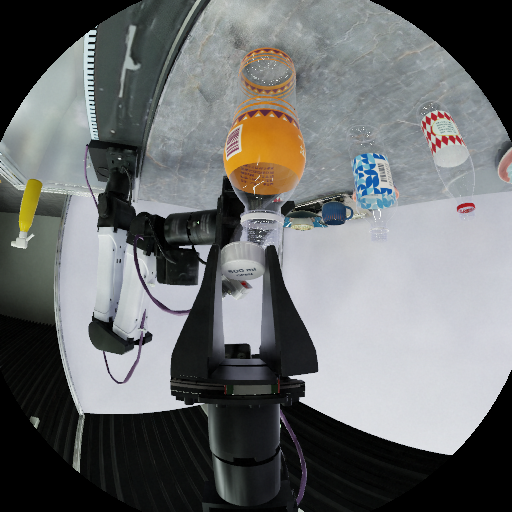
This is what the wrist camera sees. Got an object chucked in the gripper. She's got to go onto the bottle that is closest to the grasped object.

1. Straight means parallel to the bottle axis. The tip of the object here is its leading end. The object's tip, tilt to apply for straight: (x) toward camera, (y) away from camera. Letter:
x
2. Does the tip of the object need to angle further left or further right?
Further right
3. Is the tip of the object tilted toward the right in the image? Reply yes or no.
no
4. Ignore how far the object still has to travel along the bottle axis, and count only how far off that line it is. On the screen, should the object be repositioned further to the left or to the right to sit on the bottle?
It should be repositioned further to the right.
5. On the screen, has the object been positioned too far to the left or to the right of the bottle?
It has been positioned too far to the left.
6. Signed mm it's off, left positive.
12 mm
